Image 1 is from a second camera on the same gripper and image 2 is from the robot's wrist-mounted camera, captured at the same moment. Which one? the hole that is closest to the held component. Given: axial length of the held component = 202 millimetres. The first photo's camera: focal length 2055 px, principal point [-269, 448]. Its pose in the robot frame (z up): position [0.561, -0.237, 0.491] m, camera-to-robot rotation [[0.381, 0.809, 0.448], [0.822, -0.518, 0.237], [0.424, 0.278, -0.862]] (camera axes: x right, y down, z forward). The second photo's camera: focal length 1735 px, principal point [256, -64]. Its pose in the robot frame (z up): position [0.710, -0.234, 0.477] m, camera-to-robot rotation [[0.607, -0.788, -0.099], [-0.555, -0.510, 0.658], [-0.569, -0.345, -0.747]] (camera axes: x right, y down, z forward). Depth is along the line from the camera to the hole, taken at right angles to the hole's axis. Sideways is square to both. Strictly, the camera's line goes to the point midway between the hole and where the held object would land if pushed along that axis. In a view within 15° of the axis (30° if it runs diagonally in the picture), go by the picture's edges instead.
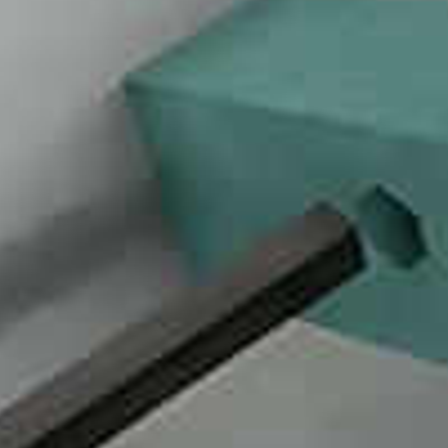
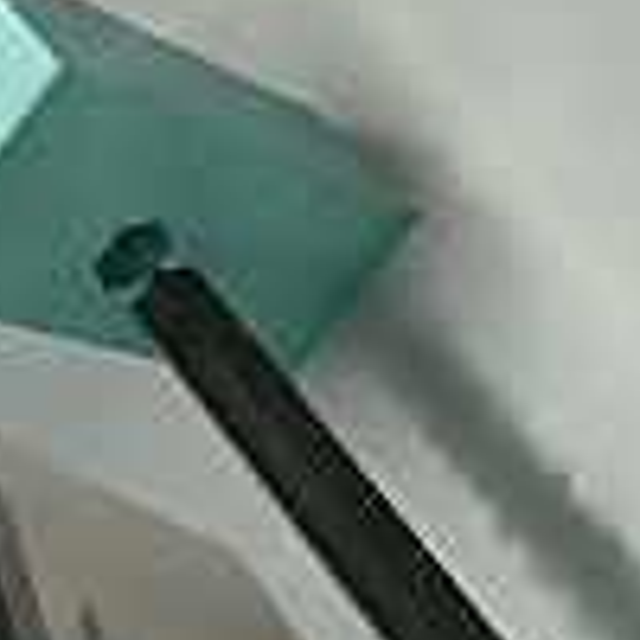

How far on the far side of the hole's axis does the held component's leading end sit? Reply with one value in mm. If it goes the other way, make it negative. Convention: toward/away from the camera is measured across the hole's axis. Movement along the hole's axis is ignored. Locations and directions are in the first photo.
1.6
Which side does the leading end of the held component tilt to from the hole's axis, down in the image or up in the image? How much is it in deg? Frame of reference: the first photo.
Up, 0.4°
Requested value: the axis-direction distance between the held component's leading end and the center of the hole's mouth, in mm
4.8 mm
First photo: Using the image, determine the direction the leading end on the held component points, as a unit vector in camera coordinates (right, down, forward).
[0.82, -0.52, 0.25]
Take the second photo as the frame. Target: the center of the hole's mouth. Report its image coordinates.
[133, 255]
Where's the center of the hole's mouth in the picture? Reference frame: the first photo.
[392, 228]
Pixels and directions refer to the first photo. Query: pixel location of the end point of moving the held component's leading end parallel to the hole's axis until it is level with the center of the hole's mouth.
[372, 215]
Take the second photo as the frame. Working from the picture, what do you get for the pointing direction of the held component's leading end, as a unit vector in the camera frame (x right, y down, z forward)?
[-0.55, -0.50, 0.67]
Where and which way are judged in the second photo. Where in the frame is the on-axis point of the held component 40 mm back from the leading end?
[400, 590]
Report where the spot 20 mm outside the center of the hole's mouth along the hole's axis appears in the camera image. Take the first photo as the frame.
[236, 331]
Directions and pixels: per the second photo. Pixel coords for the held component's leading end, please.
[166, 297]
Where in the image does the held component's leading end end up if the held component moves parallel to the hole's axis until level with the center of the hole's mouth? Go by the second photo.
[142, 268]
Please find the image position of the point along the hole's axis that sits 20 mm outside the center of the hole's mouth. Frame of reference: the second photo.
[239, 386]
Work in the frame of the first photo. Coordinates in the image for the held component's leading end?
[335, 239]
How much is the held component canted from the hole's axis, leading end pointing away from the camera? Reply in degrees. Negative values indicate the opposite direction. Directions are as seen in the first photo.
0.5
